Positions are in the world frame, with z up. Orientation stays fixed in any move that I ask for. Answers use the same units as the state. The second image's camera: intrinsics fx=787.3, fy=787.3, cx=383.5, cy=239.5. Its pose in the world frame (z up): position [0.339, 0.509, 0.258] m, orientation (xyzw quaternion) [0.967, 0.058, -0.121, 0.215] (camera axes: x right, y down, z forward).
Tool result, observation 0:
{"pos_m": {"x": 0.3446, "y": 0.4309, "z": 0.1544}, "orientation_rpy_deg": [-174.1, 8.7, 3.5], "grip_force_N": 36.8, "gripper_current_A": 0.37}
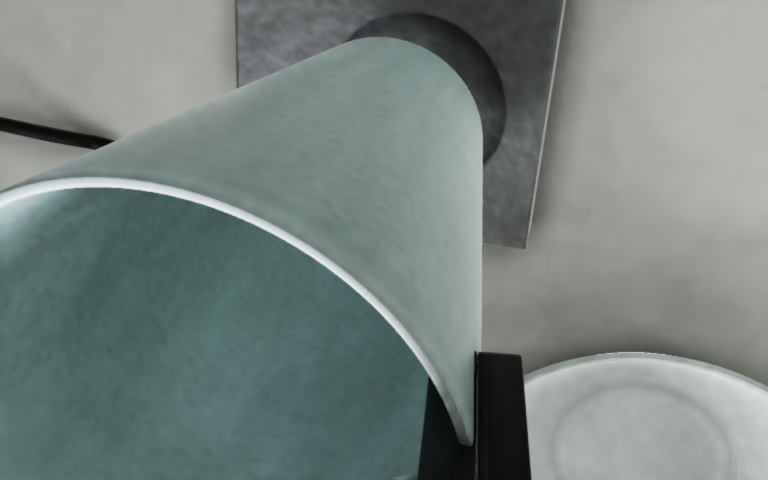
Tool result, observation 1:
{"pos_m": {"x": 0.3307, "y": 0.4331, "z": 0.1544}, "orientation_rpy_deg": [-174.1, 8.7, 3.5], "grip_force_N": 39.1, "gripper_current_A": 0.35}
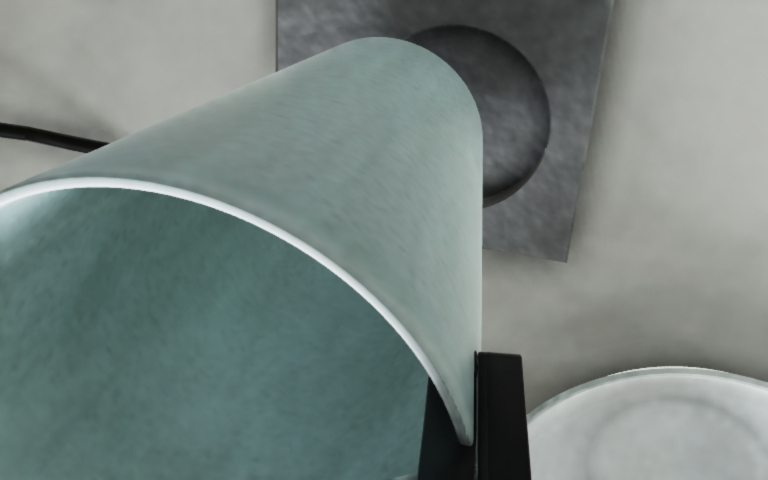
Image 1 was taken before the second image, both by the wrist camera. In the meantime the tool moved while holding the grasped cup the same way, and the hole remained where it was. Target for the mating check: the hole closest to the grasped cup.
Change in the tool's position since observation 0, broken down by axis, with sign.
{"x": -0.0139, "y": 0.0022, "z": 0.0000}
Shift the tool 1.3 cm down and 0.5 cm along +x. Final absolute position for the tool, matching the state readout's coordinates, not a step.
{"x": 0.3357, "y": 0.4331, "z": 0.1414}
